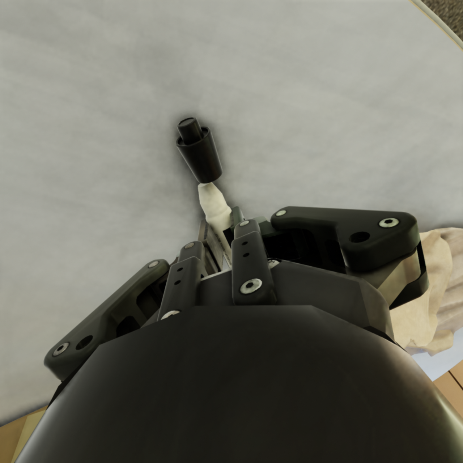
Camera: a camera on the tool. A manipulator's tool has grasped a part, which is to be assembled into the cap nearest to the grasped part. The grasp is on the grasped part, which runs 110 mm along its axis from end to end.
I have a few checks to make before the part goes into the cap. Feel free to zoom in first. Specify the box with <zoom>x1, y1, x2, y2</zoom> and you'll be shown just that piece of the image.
<zoom>140, 140, 250, 250</zoom>
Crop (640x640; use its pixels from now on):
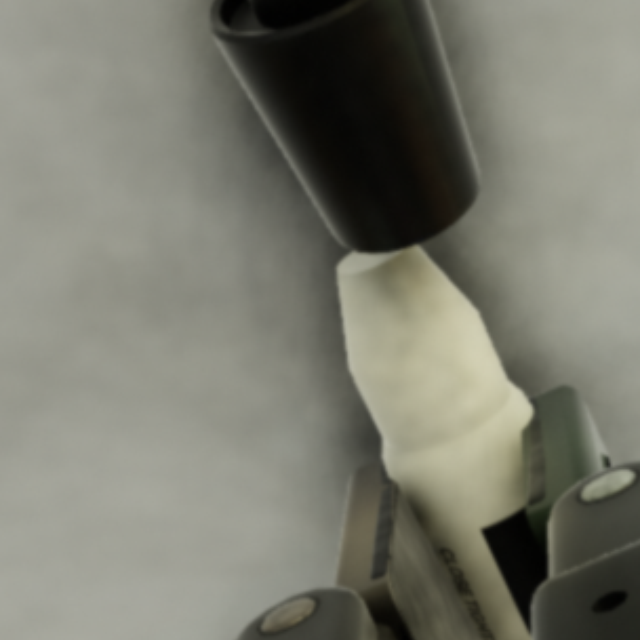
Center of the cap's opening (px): [405, 201]
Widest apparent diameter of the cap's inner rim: 151 px
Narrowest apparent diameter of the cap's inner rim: 76 px
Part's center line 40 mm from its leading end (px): [520, 571]
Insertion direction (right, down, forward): [-0.31, -0.67, -0.67]
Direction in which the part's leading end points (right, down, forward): [-0.36, -0.80, -0.48]
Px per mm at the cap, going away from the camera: 5.3
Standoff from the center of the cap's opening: 6 mm
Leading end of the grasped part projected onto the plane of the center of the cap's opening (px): [348, 201]
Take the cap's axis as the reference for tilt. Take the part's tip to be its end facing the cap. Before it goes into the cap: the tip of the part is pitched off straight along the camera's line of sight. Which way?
Away from the lens
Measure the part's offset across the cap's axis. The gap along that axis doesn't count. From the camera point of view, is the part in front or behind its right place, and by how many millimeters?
Behind, 5 mm
